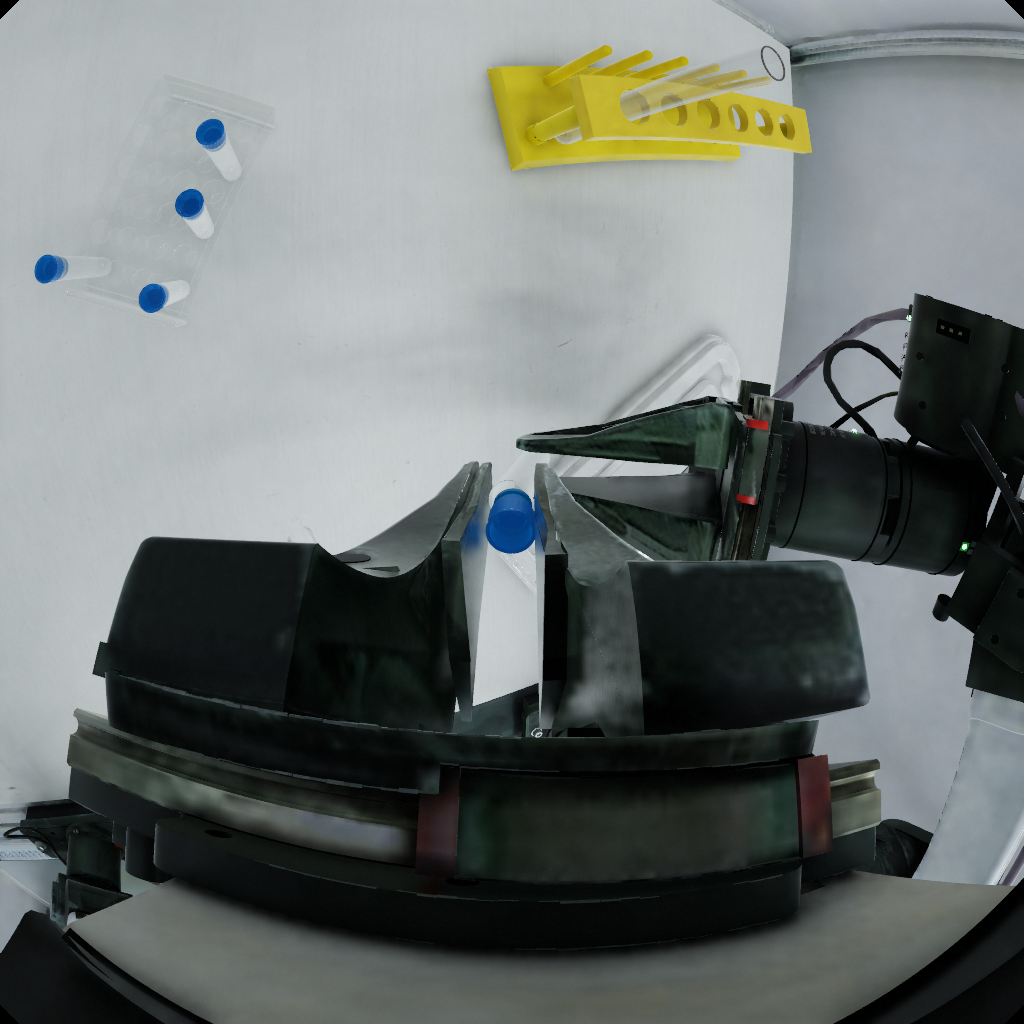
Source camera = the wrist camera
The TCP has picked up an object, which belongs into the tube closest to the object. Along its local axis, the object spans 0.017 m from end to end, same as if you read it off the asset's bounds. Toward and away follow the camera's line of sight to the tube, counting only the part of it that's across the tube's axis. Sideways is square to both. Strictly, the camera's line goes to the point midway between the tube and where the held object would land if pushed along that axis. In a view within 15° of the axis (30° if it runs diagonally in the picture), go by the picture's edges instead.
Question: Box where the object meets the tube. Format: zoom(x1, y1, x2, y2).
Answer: zoom(460, 450, 560, 550)
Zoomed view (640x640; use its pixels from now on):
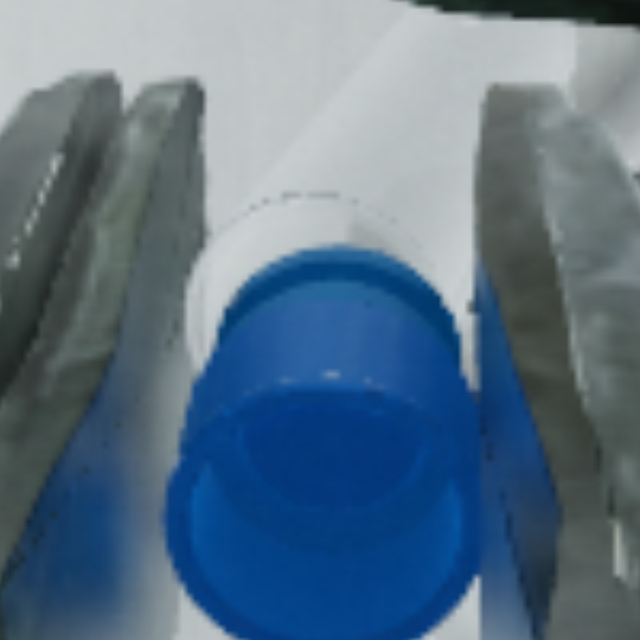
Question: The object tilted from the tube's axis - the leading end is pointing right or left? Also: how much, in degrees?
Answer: Left, 11°
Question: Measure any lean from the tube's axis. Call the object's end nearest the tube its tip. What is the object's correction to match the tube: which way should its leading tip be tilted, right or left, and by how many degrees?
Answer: Right, 11 degrees
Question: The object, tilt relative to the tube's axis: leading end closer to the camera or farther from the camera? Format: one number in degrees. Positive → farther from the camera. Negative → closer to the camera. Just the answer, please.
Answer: -5
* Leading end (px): (339, 344)
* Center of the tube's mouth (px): (314, 323)
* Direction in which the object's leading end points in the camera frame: [0.04, -0.45, 0.89]
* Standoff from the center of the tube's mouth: 2.8 mm
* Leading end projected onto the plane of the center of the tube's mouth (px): (349, 327)
